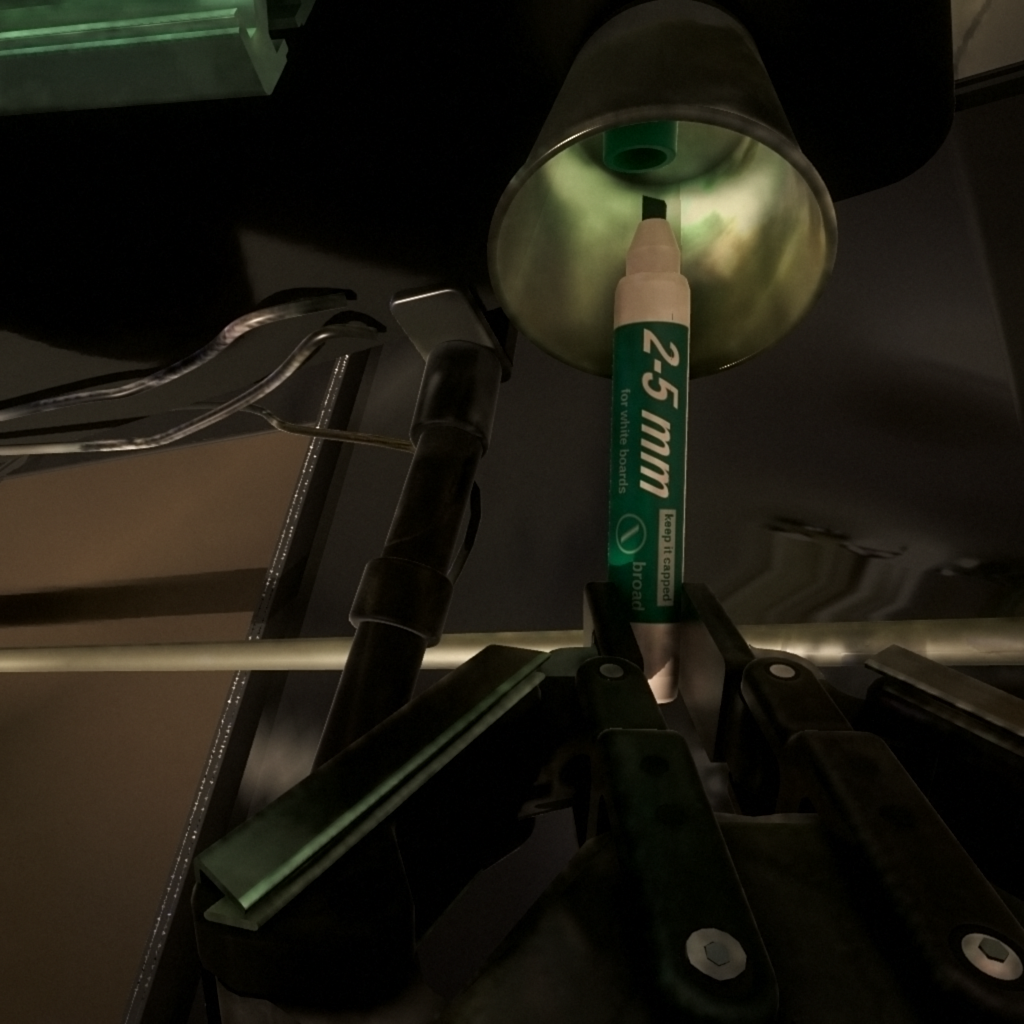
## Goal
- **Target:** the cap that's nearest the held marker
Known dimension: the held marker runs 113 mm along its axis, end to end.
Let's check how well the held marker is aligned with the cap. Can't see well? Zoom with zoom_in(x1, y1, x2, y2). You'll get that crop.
zoom_in(560, 90, 790, 320)
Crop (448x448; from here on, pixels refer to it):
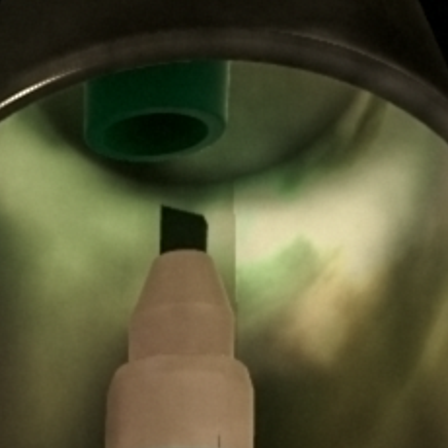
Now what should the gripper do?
Swing the held marker's back end 5° away from the viewer, pivoting on its leading end. Move the held marker 2.9 mm to the left. Then guide it straight in.
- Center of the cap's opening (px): (154, 135)
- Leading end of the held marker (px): (179, 206)
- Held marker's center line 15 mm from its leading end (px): (175, 334)
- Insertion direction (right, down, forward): [0.00, -1.00, -0.07]
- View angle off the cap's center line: 69°
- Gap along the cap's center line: 8.7 mm
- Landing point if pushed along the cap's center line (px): (179, 129)
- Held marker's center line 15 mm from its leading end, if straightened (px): (177, 337)
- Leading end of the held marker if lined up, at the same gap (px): (154, 211)
